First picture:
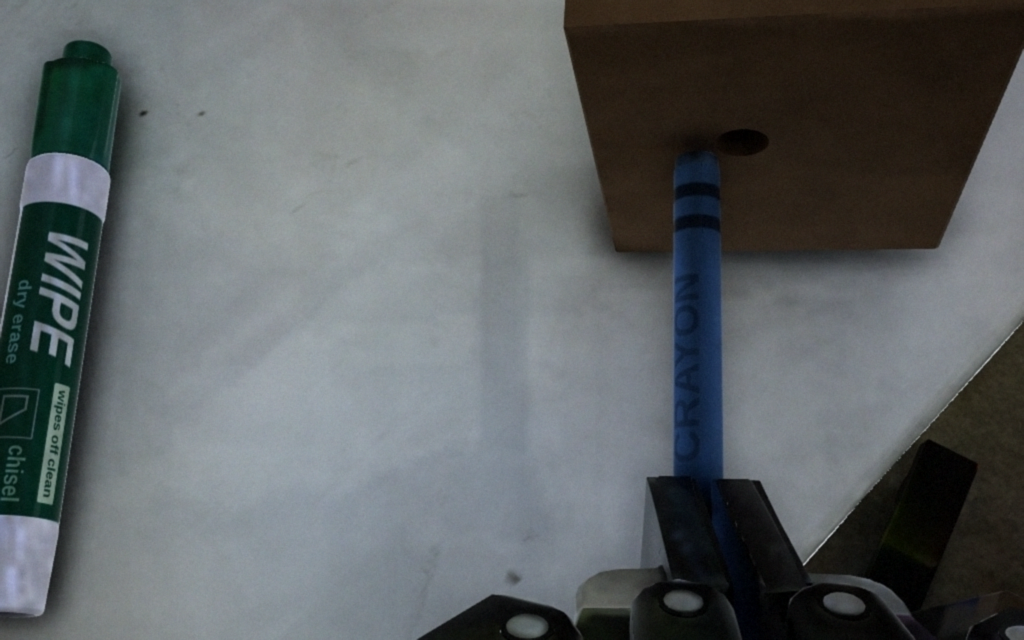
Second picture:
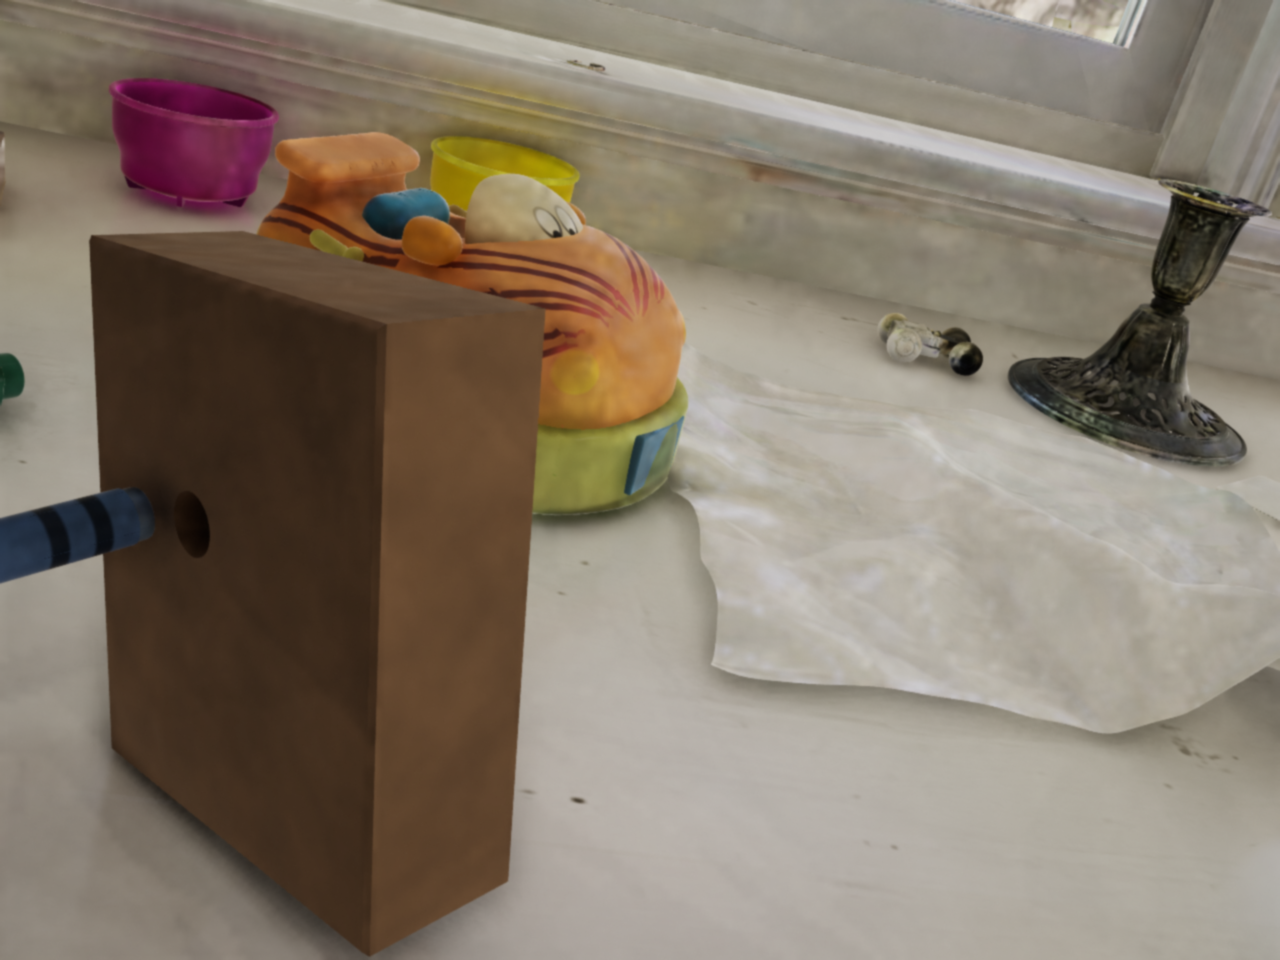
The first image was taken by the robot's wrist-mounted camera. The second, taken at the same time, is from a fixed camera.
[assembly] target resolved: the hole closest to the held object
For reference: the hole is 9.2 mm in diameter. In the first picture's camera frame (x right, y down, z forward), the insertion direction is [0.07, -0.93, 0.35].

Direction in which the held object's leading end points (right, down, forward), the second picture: [0.66, -0.24, 0.72]
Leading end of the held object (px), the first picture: (696, 158)
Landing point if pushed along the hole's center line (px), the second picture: (162, 508)
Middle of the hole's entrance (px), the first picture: (741, 142)
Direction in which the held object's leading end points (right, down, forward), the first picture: [0.04, -0.96, 0.29]
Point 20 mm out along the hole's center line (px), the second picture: (40, 556)
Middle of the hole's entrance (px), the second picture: (191, 524)
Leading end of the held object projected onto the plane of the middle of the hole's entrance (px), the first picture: (696, 144)

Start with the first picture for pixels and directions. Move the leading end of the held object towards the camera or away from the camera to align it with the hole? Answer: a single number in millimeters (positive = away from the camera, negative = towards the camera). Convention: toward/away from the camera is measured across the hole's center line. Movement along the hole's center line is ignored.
0.0

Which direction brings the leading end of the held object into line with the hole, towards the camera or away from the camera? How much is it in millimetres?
0.0 mm
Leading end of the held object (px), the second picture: (142, 512)
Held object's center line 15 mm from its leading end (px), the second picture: (32, 542)
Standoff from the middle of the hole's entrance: 2.8 mm
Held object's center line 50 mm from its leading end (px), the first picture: (698, 443)

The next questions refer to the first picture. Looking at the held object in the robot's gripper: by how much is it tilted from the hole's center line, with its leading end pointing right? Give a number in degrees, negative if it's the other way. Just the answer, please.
-0.8

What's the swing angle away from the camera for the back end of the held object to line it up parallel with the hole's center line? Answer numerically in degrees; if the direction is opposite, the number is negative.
-3.9

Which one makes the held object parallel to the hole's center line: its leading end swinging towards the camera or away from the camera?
Away
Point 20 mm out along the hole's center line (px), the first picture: (742, 248)

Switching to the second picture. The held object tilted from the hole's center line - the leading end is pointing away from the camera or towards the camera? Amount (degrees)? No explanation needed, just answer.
Towards, 0.7°

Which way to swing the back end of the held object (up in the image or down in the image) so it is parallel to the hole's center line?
Up

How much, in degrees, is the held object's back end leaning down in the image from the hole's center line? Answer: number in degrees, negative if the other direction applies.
3.9
